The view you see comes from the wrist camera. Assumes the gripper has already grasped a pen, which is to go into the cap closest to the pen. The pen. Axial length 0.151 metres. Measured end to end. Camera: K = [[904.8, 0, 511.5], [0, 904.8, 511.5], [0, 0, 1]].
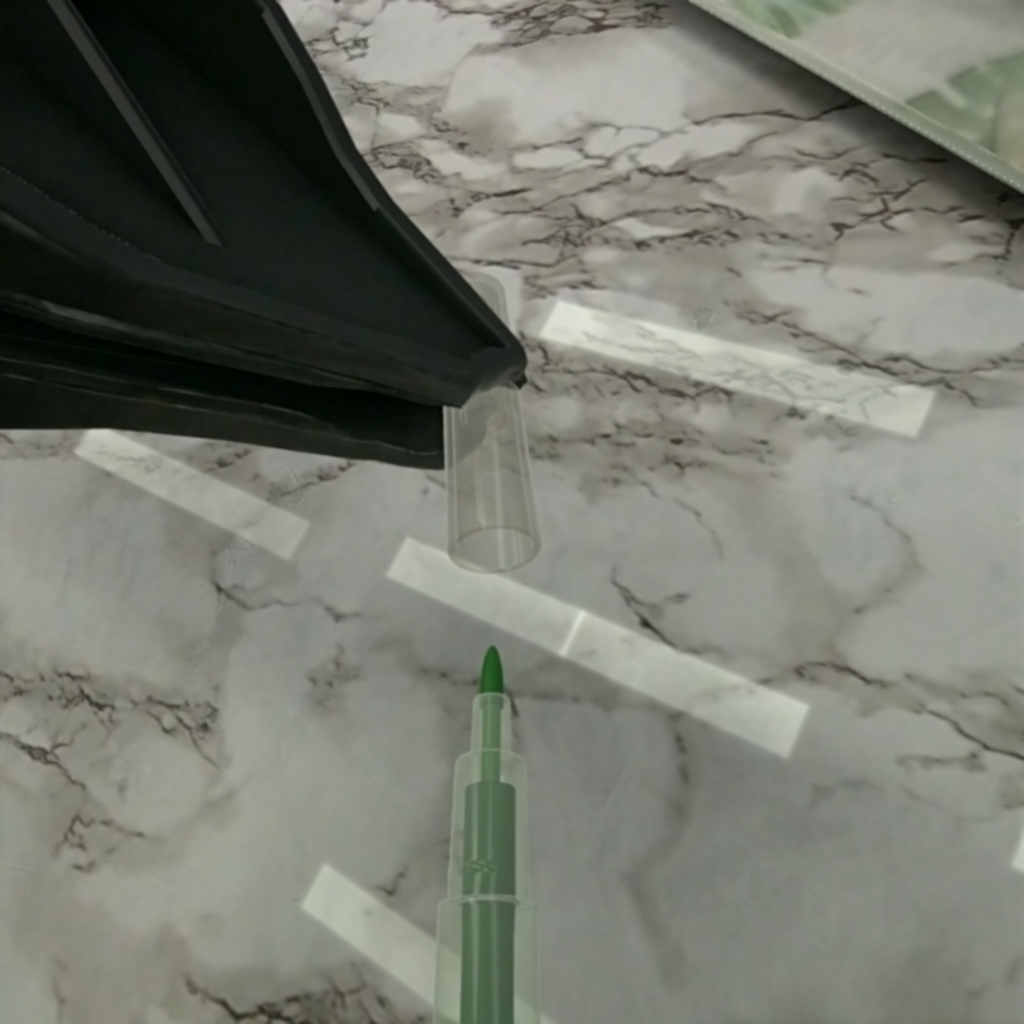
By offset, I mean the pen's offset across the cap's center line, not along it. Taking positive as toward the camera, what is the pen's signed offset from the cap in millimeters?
-7 mm

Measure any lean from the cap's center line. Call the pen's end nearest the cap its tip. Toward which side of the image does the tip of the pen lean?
Right

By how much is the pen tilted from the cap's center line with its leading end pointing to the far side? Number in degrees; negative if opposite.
-1

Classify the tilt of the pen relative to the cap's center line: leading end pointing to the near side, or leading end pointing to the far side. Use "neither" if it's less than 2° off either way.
neither

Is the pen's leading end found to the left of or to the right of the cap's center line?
left

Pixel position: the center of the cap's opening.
(494, 550)

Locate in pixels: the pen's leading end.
(492, 645)

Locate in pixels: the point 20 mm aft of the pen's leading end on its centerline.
(489, 828)

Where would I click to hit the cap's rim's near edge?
(493, 529)

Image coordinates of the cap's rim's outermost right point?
(533, 546)

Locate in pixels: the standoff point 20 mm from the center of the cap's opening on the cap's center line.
(510, 722)

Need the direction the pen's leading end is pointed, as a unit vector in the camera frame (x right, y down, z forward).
[0.00, -0.84, 0.54]

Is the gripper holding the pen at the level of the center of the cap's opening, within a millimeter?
no

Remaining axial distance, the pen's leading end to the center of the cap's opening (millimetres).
8 mm

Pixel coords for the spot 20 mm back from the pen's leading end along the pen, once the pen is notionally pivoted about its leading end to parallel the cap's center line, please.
(507, 827)

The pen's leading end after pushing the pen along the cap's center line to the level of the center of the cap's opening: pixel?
(487, 581)

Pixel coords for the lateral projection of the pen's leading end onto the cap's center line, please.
(500, 615)
